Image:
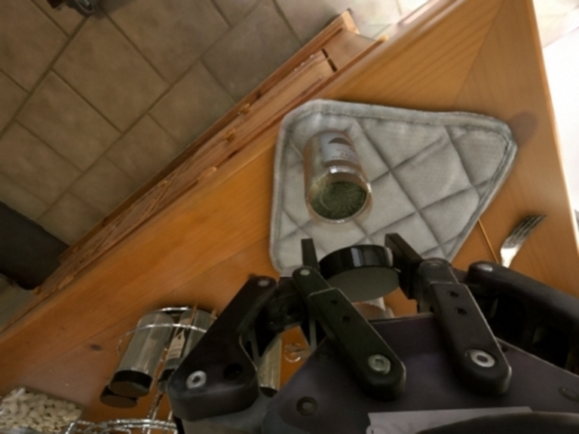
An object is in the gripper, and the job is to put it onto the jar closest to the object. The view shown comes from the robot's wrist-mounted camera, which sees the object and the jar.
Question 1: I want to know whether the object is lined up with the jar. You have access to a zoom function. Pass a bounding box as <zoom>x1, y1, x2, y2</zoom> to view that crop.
<zoom>270, 150, 470, 350</zoom>
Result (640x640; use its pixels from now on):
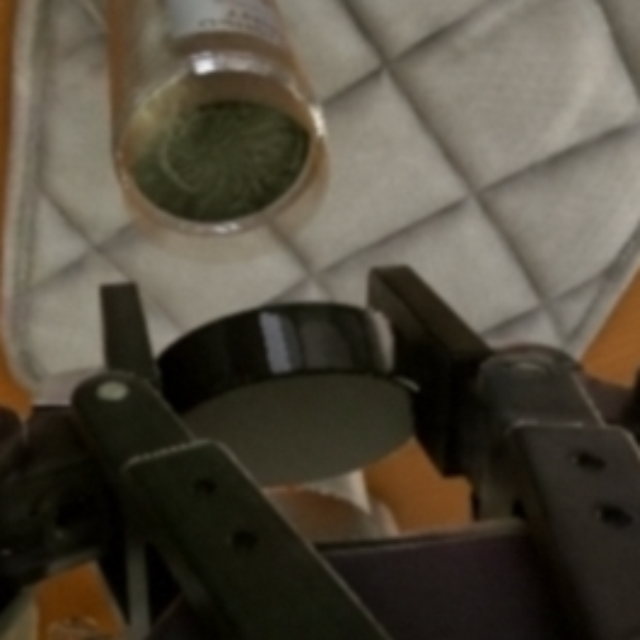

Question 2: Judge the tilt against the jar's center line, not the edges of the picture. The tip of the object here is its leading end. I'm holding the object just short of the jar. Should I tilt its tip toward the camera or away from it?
Away from the camera.

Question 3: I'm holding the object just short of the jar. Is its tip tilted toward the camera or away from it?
Toward the camera.

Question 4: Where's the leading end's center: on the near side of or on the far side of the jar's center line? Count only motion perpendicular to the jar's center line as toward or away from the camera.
Far side

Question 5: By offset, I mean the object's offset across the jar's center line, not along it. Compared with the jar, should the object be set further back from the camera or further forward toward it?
Further forward

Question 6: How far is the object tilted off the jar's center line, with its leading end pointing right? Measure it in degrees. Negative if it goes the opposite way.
0
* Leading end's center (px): x=273, y=372
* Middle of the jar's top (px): x=224, y=185
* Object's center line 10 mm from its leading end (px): x=286, y=425
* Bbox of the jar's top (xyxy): [121, 95, 330, 264]
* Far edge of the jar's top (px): x=241, y=263
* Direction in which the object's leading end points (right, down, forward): [-0.05, -0.77, 0.63]
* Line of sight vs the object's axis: 63°
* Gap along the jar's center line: 35 mm
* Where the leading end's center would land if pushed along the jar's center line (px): x=246, y=247
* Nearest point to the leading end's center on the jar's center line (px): x=250, y=306
